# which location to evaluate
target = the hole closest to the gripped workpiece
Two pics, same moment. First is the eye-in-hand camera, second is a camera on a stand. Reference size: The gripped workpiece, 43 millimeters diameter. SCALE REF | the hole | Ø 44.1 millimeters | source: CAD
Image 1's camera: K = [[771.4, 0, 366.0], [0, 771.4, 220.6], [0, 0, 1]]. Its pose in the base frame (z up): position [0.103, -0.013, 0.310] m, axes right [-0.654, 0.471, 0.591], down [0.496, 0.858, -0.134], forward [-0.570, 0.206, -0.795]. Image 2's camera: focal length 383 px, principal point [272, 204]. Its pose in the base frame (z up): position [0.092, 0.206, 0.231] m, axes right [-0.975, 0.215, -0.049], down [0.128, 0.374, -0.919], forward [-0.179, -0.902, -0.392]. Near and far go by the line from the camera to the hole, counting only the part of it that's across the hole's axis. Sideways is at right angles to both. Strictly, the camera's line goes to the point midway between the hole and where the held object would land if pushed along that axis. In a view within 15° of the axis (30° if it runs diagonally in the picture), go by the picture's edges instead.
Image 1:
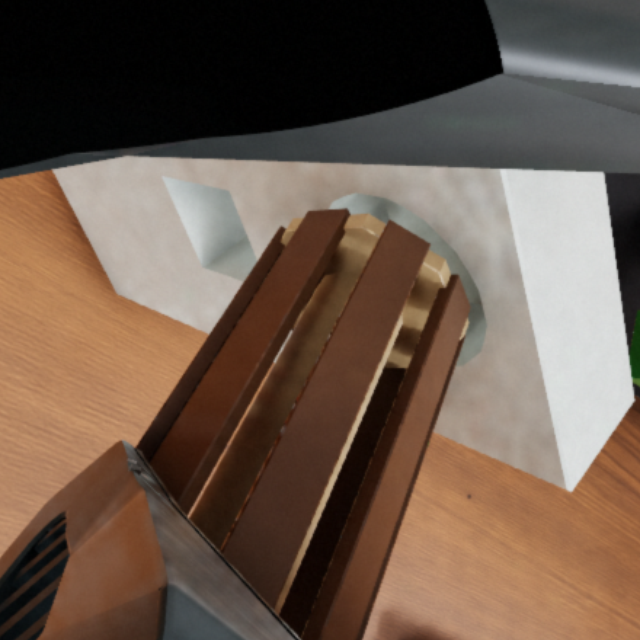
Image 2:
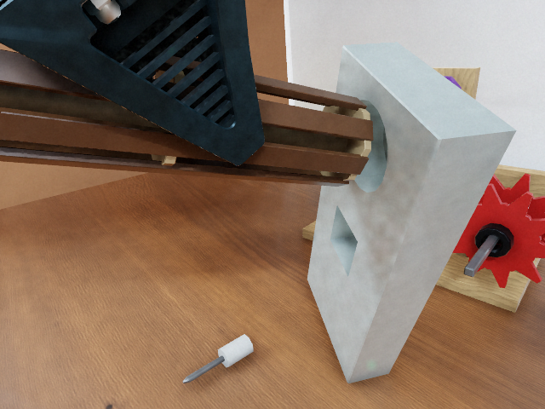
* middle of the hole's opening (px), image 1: [398, 283]
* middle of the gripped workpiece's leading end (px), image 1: [366, 291]
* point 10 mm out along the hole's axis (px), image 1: [368, 311]
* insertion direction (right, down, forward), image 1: [0.64, -0.52, 0.56]
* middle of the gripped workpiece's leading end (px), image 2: [342, 142]
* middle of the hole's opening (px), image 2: [364, 147]
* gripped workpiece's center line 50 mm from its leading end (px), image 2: [250, 128]
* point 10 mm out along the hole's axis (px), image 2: [344, 149]
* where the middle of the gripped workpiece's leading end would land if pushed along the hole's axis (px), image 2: [360, 140]
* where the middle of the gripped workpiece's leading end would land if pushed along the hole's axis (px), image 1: [395, 265]

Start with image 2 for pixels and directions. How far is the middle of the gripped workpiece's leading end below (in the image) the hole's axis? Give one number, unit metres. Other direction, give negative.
-0.004

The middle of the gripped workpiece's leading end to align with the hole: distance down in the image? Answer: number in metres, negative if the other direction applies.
+0.004

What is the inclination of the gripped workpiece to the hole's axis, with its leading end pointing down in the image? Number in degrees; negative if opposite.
+11.4

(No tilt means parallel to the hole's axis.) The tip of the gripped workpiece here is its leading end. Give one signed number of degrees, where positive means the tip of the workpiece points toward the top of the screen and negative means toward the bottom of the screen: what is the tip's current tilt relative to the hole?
-11.4

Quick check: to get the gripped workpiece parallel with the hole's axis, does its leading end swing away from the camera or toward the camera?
toward

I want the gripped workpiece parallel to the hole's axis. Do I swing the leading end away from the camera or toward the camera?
toward

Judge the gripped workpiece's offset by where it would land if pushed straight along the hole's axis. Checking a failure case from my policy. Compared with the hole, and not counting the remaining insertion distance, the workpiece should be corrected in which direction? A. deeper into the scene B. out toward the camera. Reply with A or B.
B

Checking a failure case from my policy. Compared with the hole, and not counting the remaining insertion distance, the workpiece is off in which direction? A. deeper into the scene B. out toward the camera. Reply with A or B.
A

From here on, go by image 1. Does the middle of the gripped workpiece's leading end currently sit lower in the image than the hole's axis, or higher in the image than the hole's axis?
higher

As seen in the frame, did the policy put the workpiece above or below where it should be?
Above

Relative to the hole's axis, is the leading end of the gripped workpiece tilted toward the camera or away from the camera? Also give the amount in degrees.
away, 10.5 deg
